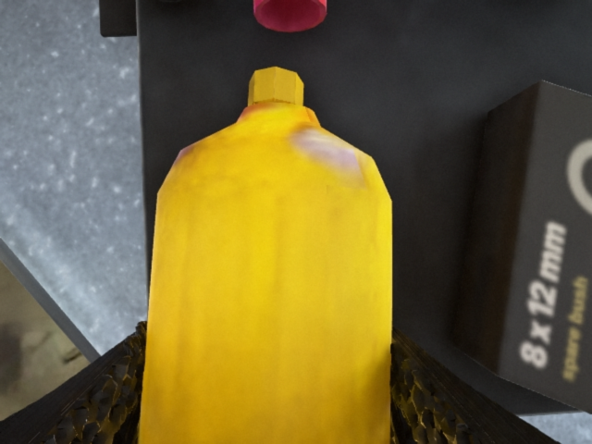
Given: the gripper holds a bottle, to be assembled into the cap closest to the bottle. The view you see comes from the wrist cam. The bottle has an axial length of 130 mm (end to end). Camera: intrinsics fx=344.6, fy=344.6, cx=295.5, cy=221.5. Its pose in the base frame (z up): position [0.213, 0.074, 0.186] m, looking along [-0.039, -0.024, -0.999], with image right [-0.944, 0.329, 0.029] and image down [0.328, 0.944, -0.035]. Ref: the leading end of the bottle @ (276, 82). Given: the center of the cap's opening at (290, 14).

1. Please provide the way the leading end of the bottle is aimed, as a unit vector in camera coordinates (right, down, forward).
[0.04, -0.99, 0.16]
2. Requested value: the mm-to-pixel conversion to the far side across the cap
2.0
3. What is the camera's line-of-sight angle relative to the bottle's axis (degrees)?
59
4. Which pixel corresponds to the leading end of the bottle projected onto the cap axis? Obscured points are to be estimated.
(290, 79)
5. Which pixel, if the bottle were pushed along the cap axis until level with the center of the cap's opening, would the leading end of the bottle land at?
(276, 18)
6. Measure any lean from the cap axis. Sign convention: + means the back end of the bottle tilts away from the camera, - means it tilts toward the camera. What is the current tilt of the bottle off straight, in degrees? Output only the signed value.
-12
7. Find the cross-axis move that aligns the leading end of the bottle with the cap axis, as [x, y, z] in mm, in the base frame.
[-3.7, 1.5, 2.6]
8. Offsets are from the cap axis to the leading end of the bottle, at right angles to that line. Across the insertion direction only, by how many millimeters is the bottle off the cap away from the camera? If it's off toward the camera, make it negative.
+2.6 mm
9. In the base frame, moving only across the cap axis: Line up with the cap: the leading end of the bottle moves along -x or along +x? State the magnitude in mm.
3.7 mm -x
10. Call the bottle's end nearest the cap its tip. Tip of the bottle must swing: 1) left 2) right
1
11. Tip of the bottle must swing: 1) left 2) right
1
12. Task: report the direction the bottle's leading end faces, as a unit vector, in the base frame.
[-0.36, -0.92, -0.12]
